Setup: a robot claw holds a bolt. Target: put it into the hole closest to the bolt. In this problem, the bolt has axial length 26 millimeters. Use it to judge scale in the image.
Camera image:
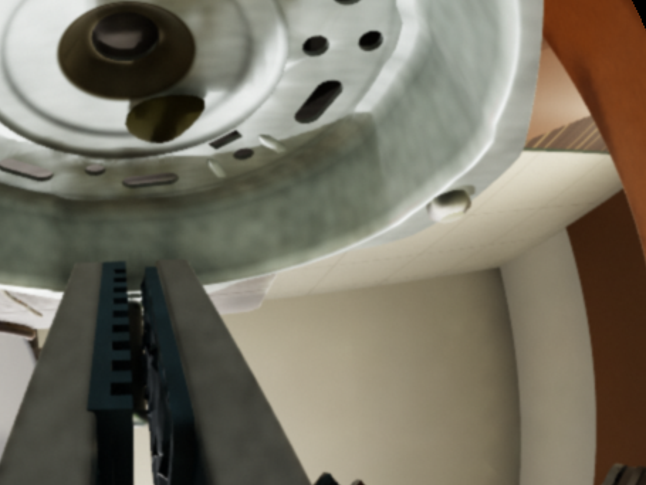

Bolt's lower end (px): (131, 301)
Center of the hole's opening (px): (133, 296)
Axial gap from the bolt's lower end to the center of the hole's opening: 2 mm
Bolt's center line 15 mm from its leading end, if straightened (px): (134, 373)
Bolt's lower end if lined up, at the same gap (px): (133, 305)
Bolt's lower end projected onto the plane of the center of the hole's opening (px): (131, 292)

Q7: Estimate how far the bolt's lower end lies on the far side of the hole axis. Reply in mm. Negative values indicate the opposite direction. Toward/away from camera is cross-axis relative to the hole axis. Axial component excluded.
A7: -3

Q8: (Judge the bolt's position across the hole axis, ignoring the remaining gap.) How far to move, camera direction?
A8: 3 mm away from the camera.

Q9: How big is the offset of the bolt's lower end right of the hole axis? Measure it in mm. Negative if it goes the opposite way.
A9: 0

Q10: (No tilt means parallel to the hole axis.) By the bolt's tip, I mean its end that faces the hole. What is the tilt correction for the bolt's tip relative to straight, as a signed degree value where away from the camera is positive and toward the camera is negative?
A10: -12.2°

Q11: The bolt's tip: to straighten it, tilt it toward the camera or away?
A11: Toward, by 12.2°.
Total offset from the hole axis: 3 mm
